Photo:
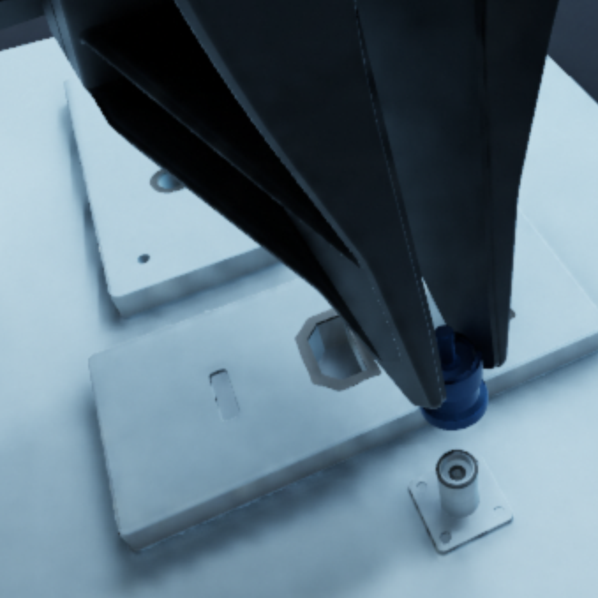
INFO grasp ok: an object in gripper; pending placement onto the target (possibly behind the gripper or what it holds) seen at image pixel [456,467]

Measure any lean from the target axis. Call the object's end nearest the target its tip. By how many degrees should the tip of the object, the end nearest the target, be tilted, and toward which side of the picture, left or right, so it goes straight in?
2° to the left
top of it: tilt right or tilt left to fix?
right
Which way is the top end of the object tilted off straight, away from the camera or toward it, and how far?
Away from the camera, 5 degrees
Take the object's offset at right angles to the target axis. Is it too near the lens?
No
